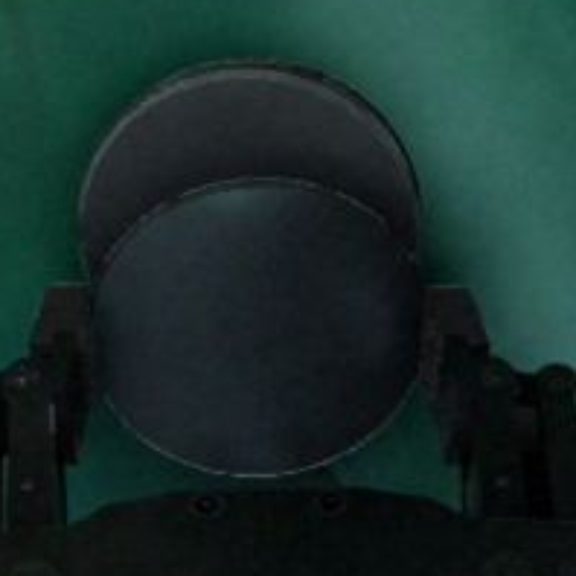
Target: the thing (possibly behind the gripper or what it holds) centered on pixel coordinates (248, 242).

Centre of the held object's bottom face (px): [259, 335]
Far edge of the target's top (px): [233, 389]
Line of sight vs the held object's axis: 31 deg
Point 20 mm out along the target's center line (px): [241, 292]
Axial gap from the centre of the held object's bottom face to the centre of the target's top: 4 mm
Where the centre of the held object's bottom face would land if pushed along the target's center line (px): [260, 323]
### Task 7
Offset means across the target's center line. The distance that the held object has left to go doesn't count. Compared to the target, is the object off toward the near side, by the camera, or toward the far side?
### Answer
Toward the far side, 17 mm.
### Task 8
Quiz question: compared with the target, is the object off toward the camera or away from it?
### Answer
Away from it
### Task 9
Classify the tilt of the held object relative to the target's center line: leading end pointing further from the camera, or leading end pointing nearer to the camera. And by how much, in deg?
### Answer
Nearer, 1 deg
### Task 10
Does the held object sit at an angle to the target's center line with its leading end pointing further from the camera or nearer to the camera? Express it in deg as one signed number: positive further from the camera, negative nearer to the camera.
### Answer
-1
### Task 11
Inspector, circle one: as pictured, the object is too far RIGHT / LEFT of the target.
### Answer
Right
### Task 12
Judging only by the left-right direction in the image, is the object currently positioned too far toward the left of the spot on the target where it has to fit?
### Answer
No
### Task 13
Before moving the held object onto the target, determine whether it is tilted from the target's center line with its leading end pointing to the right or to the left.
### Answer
Left
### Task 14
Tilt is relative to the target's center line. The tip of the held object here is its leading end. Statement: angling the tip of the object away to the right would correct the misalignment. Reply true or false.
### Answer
true
